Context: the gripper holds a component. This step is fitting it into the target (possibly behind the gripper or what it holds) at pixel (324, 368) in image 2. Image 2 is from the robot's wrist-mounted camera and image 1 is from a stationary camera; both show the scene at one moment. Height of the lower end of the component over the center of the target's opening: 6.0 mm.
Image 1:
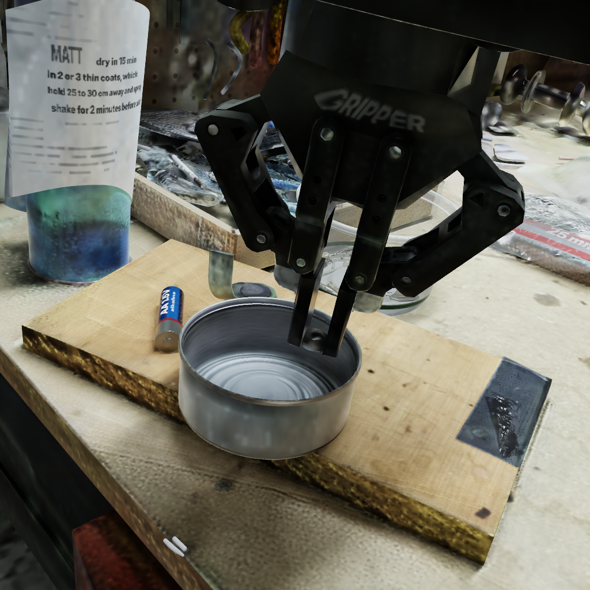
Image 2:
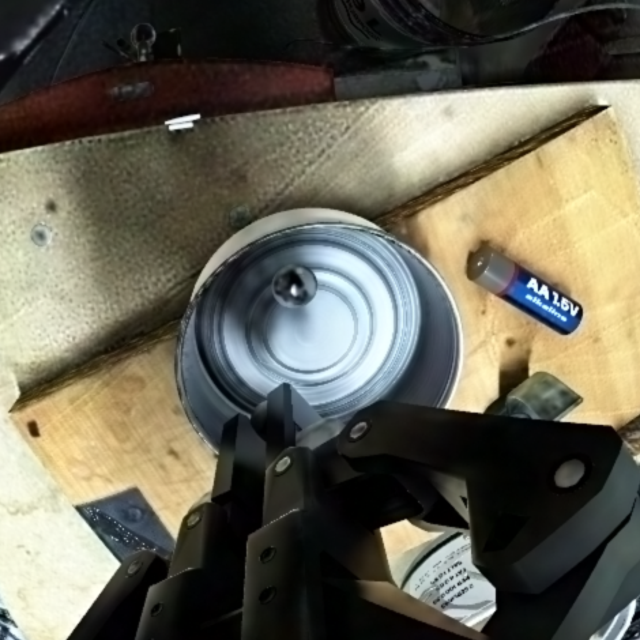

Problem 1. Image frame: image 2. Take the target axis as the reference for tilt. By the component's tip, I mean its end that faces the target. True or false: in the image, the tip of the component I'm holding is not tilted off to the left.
True

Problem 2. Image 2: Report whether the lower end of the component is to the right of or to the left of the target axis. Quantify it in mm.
17.2 mm left

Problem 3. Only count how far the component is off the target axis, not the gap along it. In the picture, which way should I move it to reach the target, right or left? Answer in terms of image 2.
right

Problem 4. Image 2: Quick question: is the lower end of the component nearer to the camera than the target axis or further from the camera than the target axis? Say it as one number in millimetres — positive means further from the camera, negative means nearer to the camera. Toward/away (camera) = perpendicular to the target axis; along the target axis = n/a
9.5

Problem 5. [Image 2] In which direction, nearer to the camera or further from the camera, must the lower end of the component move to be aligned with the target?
nearer

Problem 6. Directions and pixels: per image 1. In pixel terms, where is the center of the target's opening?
[271, 344]

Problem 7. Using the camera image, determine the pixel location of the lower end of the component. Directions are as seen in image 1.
[313, 342]

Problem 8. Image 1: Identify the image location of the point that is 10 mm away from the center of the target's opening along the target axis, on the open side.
[273, 326]

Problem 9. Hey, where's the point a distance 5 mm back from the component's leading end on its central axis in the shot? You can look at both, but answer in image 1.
[316, 333]

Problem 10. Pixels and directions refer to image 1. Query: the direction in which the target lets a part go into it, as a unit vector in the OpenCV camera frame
[-0.13, 0.87, 0.48]

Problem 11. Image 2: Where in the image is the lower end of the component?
[275, 420]

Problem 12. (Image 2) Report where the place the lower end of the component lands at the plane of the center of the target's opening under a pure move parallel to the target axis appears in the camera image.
[273, 409]

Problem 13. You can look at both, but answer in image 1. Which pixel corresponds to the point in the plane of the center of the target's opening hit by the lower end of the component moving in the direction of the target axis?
[312, 353]
